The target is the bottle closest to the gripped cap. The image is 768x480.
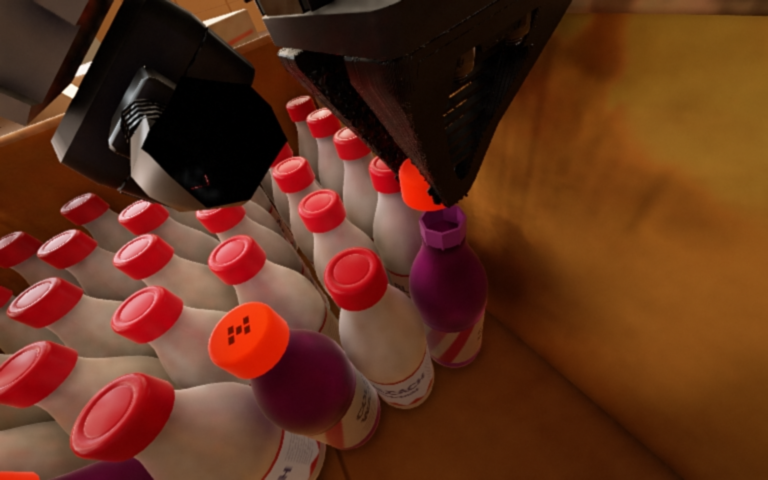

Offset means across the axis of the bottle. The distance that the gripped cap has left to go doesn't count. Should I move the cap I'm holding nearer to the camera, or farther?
I should move it nearer.

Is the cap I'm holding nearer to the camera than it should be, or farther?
It's farther than it should be.

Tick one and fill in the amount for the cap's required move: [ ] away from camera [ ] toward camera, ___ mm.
Toward camera, 6 mm

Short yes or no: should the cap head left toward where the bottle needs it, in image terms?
No

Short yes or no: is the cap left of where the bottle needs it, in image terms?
Yes

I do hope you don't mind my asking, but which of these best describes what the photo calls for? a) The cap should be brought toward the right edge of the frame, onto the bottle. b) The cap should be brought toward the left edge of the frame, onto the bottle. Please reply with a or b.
a
